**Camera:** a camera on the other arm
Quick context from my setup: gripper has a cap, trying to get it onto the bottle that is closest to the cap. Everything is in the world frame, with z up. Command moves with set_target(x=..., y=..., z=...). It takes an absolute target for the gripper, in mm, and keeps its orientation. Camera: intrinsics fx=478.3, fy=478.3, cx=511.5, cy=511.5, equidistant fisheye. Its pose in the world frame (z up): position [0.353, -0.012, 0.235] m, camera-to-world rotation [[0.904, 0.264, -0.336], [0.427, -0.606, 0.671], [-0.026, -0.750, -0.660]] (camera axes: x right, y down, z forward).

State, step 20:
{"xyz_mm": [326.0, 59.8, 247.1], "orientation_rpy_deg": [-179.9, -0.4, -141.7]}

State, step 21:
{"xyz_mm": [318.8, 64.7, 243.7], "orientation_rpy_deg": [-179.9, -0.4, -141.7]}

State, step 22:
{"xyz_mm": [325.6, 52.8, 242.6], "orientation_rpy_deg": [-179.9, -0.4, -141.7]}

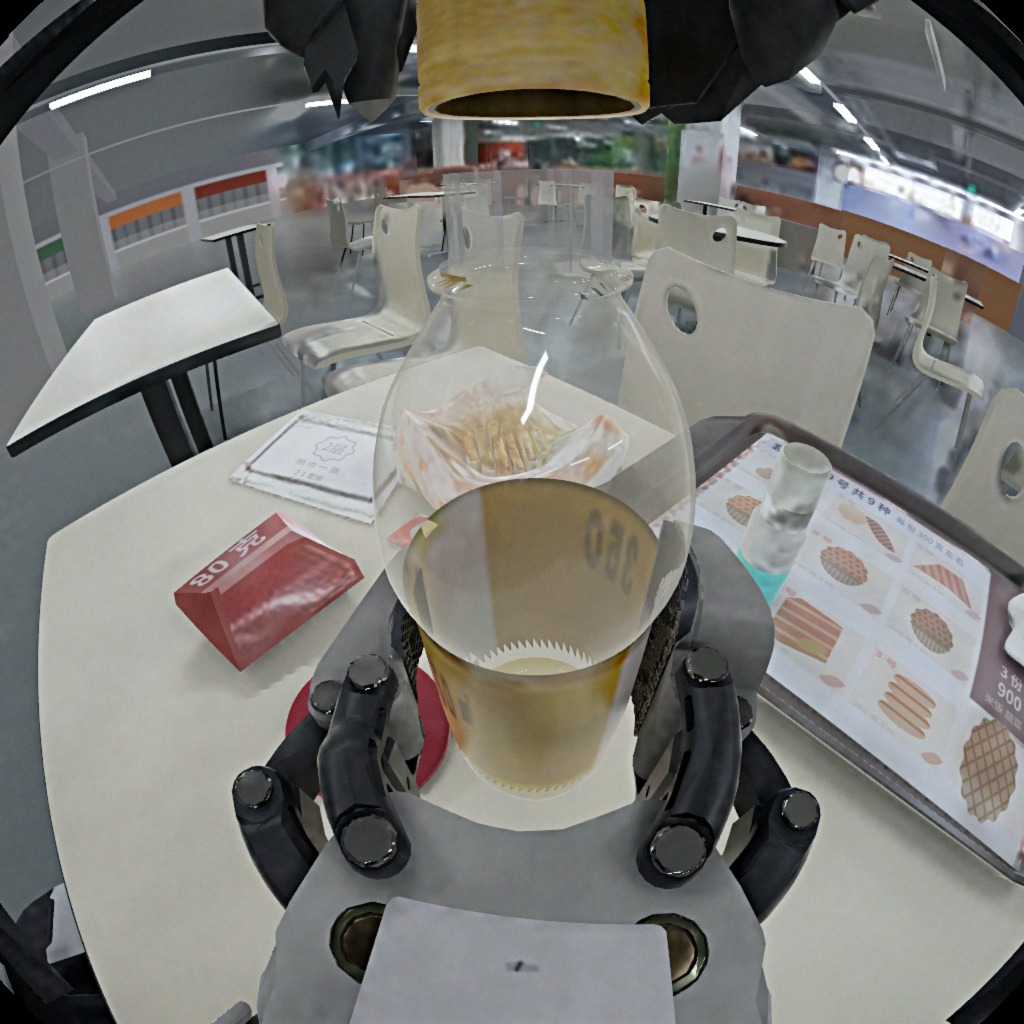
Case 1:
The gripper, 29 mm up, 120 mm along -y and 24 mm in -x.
set_target(x=301.6, y=-67.2, z=271.6)
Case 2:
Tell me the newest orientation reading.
[-179.9, -0.4, -141.7]
